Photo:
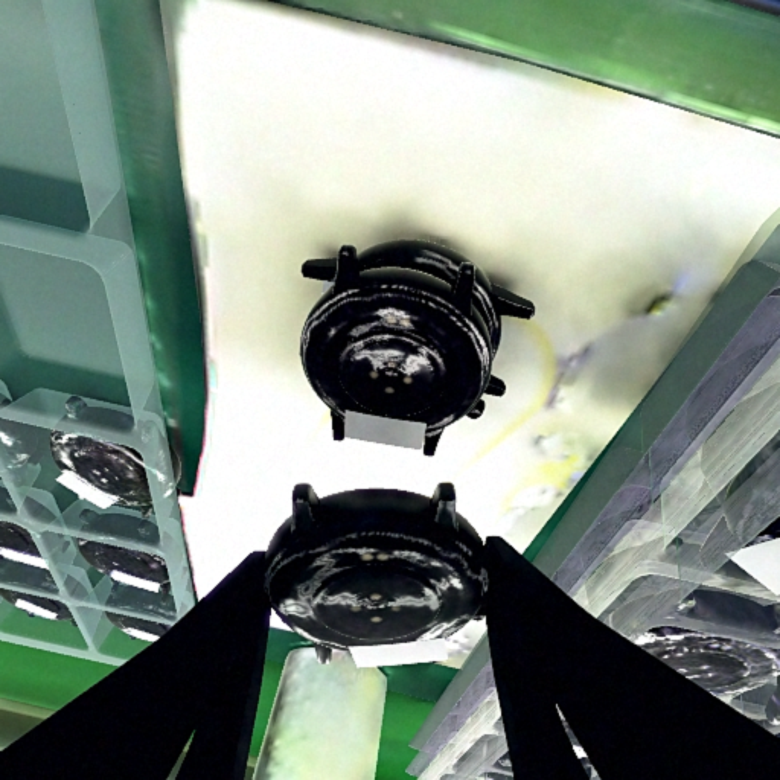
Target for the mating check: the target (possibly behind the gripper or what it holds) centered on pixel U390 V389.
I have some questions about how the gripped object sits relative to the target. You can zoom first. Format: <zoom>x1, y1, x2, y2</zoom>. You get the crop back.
<zoom>140, 260, 590, 710</zoom>
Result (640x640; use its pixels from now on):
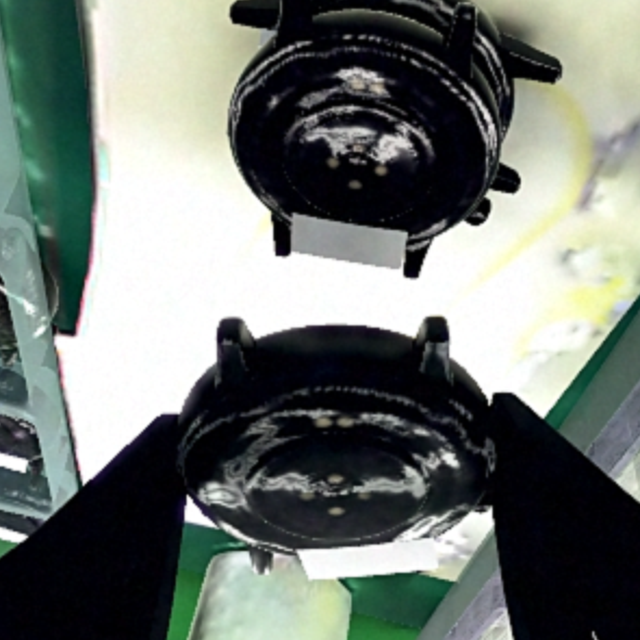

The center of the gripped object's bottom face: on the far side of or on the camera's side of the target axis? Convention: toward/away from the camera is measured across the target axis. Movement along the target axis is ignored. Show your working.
Leading end at (337, 419), target at (355, 183)
Gap along the axis ≈ 30.8 mm
Pushed straight on, it lands at (364, 268)
Its miss has a component of 81.5 px away from the camera
Scale that way ≈ 4.21 px/mm
Offset = 81.5 / 4.21 = 19.4 mm
Final answer: far side

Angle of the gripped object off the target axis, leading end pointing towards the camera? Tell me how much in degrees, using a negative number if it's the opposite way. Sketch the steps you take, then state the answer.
If it were straight, the gripped object would be seen about 59° from end-on
It's seen about 54° from end-on
Its rear end leans 59 - 54 = 5° towards the camera, so its leading end points away from the camera
Final answer: -5

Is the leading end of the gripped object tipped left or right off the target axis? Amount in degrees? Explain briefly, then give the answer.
Leading end at (337, 419)
10 mm back along its center line: (336, 481)
If it were straight, that would be at (325, 484)
The difference has a component of 9.9 px right
At about 7.32 px/mm, that's 9.9 / 7.32 = 1.4 mm
Its rear end leans asin(1.4 / 10) = 8° that way, so its leading end points left
Final answer: left, 8°
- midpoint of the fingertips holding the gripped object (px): (336, 434)
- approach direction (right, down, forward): [0.14, -0.64, 0.76]
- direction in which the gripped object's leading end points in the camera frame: [-0.01, -0.59, 0.81]
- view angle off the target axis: 41°
